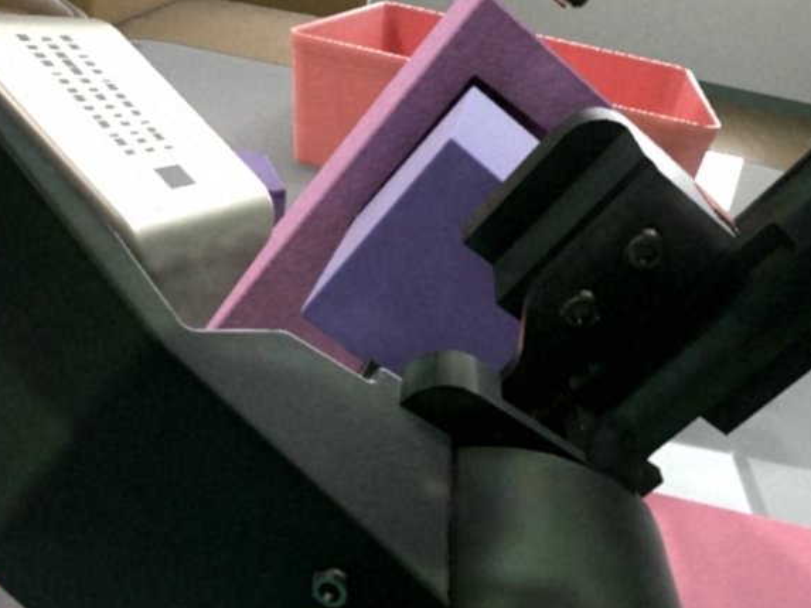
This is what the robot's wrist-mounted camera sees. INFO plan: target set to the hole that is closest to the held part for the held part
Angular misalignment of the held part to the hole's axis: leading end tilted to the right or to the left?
Right

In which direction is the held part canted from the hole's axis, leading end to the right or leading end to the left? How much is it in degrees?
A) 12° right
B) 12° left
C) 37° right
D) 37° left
A

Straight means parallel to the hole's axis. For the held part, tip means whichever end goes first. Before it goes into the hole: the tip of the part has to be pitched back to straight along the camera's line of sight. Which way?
Toward the lens

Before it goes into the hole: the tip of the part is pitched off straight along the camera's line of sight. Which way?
Away from the lens

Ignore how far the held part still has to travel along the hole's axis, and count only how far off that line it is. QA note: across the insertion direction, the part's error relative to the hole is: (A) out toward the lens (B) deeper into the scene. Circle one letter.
A

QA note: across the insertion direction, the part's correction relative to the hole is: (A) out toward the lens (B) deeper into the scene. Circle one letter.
B
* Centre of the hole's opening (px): (487, 206)
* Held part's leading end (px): (485, 216)
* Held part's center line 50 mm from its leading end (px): (469, 287)
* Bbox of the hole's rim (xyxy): [347, 69, 618, 321]
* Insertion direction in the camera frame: [-0.19, -0.44, 0.88]
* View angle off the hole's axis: 26°
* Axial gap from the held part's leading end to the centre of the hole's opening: 11.5 mm
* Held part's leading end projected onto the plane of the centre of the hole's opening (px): (479, 202)
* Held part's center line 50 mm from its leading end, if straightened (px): (519, 299)
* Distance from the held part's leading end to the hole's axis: 2.9 mm
